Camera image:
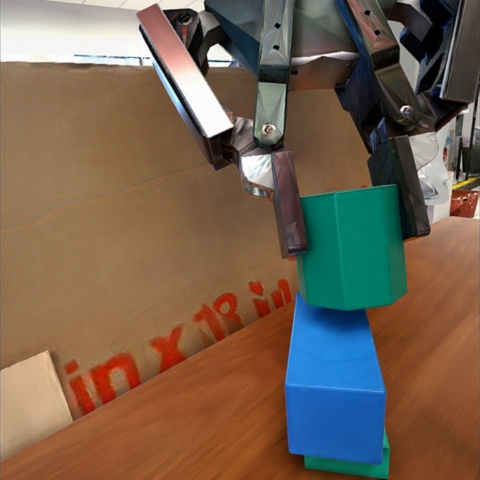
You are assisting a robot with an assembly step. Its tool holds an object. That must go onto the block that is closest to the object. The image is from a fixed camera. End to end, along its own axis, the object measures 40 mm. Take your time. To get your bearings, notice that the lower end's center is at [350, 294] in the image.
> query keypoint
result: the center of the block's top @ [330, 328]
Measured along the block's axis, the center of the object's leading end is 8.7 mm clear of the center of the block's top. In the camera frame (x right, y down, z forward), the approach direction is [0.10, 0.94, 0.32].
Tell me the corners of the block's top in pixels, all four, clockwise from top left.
[296, 289], [362, 290], [387, 393], [283, 384]
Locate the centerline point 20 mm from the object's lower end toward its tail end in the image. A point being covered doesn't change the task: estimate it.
[345, 244]
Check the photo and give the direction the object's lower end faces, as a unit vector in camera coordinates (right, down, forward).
[0.13, 0.99, 0.09]
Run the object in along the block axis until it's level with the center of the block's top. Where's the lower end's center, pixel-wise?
[350, 313]
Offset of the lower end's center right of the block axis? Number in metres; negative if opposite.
+0.0074
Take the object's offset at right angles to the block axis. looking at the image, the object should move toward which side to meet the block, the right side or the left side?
the left side
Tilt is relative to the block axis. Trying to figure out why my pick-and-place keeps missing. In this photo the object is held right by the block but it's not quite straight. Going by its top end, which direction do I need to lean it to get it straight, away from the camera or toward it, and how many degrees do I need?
Toward the camera, 13°
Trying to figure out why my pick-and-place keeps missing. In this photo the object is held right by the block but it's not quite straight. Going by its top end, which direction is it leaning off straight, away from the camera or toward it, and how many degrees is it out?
Away from the camera, 13°
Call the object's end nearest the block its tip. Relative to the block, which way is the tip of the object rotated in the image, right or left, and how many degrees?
Right, 5 degrees
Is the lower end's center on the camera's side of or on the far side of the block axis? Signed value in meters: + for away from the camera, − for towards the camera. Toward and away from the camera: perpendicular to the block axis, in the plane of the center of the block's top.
+0.0113
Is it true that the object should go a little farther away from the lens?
No
